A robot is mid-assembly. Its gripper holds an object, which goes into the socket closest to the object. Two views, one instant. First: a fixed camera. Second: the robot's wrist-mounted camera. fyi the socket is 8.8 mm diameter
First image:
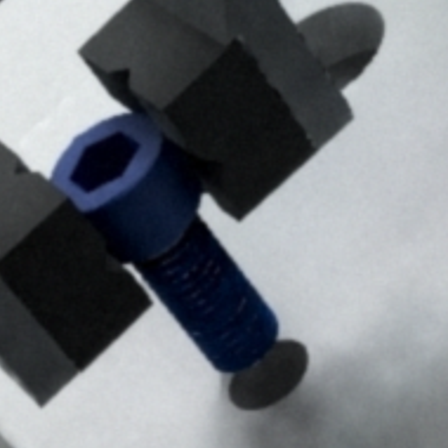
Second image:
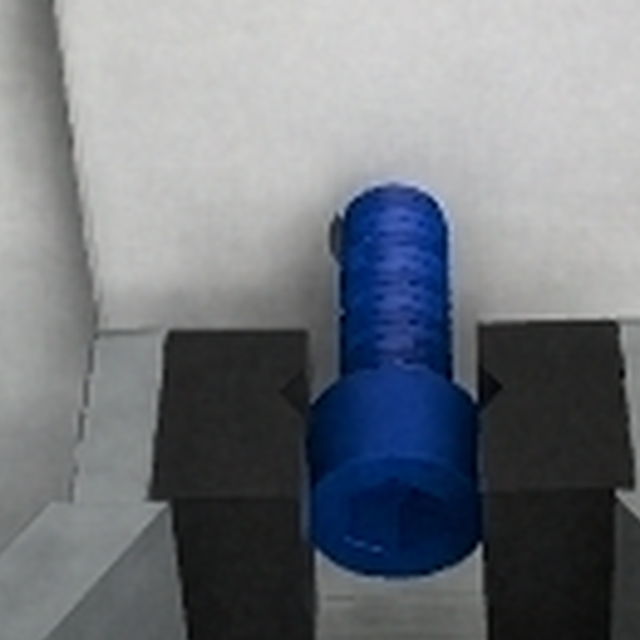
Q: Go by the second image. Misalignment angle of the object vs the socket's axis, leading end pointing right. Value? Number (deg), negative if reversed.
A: 0

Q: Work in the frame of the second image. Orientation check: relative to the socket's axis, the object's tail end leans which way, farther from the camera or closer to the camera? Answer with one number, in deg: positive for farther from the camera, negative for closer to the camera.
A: 4

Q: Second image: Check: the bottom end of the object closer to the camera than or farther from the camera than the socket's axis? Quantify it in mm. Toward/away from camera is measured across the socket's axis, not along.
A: closer, 3.4 mm

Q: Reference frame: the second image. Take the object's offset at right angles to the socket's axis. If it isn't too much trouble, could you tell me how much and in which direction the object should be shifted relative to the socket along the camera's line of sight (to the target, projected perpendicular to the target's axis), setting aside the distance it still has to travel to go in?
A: 3.4 mm away from the camera

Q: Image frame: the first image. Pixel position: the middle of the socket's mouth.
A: (268, 374)

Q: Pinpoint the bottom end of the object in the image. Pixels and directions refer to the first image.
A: (245, 343)

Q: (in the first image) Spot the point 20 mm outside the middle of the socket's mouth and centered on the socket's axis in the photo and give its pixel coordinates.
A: (164, 241)

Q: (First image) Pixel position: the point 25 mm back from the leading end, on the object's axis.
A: (121, 183)

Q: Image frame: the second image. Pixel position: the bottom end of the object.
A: (394, 224)

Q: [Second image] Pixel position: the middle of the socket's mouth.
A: (387, 240)

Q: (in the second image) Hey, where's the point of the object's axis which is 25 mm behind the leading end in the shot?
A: (396, 482)

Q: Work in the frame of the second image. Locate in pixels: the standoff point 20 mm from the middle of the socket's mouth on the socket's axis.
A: (389, 423)

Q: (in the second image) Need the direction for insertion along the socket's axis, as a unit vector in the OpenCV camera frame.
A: [0.02, -0.52, 0.86]

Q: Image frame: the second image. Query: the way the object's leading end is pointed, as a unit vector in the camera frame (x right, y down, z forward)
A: [0.02, -0.58, 0.81]

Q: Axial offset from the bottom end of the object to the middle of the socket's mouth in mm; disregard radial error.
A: 2.2 mm

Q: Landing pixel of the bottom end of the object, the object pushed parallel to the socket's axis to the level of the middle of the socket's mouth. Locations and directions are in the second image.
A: (394, 205)

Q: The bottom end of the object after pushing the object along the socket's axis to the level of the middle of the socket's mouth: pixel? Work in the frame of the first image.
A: (256, 357)

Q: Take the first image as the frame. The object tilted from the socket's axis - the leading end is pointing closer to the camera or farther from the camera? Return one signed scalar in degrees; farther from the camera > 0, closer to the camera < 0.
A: 4

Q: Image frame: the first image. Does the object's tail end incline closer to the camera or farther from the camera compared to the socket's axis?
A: closer

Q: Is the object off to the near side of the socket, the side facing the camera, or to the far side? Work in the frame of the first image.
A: far

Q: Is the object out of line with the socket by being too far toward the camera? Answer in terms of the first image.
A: No
